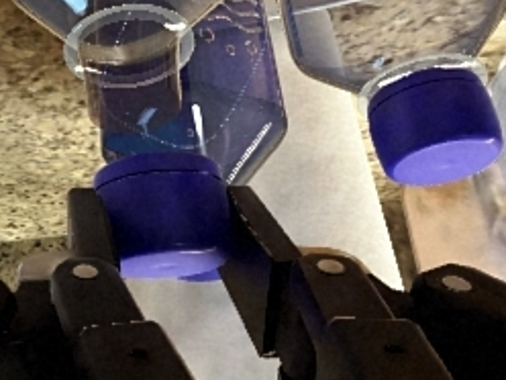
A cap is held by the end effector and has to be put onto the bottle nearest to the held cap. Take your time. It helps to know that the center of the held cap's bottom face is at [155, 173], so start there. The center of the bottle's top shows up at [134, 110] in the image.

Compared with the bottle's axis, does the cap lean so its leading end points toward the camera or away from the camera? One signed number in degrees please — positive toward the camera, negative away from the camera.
+8

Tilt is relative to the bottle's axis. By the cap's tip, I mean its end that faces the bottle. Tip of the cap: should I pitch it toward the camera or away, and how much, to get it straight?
Away, 8°

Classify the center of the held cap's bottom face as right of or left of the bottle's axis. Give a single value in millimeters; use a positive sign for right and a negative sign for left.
+3.3

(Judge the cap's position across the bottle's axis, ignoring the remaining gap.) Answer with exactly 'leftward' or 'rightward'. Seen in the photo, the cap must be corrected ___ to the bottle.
leftward
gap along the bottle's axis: 18.1 mm
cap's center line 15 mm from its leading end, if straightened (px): [161, 233]
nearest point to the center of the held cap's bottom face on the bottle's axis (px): [140, 175]
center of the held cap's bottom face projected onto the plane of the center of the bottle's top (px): [148, 108]
